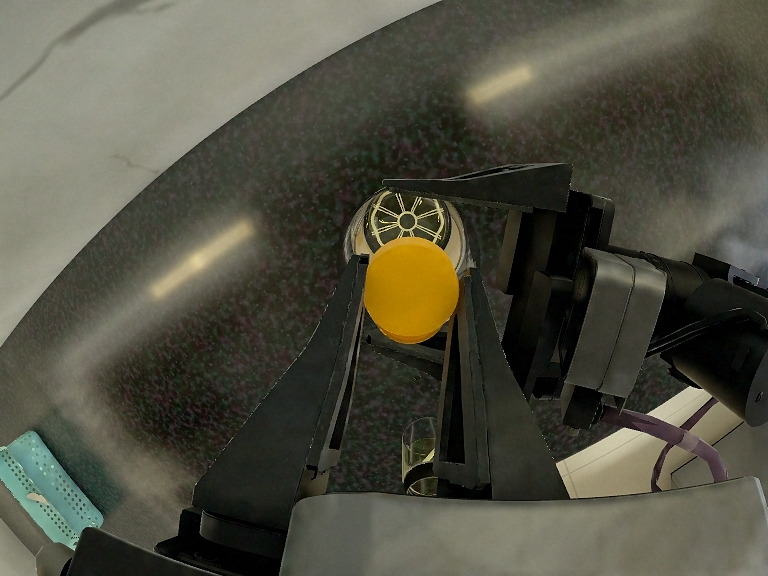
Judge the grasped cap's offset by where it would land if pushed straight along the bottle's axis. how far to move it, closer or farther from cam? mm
farther, 10.7 mm
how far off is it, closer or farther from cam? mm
closer, 10.7 mm
